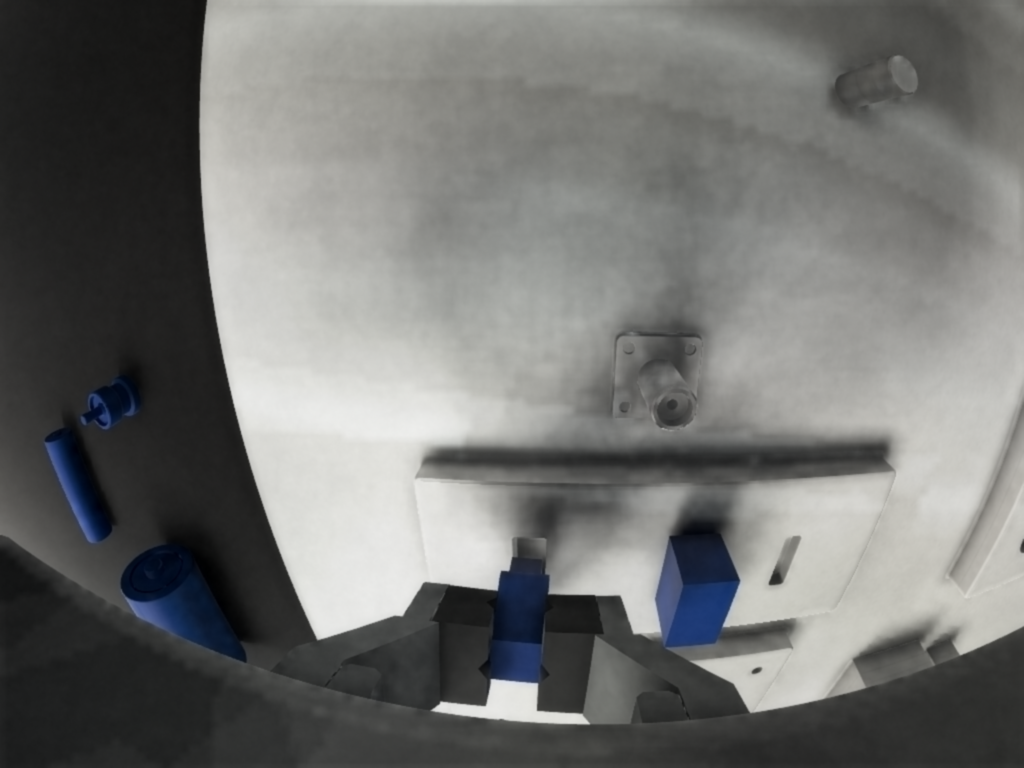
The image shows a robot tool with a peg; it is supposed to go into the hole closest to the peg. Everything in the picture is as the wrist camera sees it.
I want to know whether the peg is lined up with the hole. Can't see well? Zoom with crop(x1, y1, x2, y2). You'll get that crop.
crop(390, 508, 650, 768)
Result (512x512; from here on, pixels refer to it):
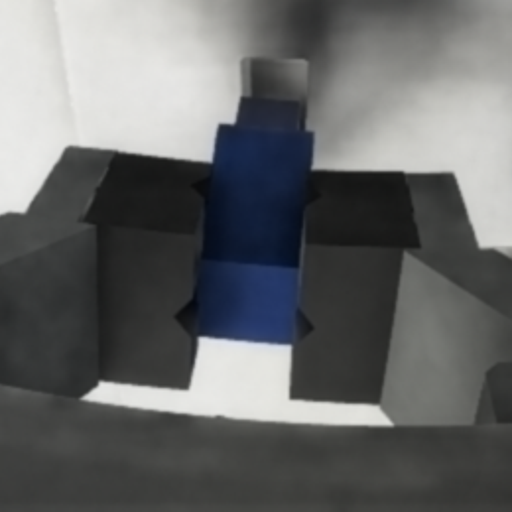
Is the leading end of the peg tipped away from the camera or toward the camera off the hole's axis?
Away
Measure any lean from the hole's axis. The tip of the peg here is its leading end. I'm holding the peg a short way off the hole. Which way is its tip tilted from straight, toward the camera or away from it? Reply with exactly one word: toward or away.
away
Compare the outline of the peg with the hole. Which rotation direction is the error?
Clockwise
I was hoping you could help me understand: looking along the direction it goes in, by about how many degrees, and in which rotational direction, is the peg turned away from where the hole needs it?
4° clockwise
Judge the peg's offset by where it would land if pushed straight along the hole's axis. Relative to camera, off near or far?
Far
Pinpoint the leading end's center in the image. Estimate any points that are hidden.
(264, 168)
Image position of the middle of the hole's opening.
(274, 120)
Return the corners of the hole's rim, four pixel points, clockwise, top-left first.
(240, 57), (308, 59), (305, 176), (244, 173)
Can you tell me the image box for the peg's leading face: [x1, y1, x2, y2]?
[230, 96, 300, 233]
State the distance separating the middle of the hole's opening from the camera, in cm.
11.0 cm
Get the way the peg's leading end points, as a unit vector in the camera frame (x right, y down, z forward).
[0.08, -0.09, 0.99]
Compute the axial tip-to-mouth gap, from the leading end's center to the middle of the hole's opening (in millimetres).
5.6 mm
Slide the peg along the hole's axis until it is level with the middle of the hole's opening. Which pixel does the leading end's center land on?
(267, 134)
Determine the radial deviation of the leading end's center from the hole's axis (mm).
2.6 mm
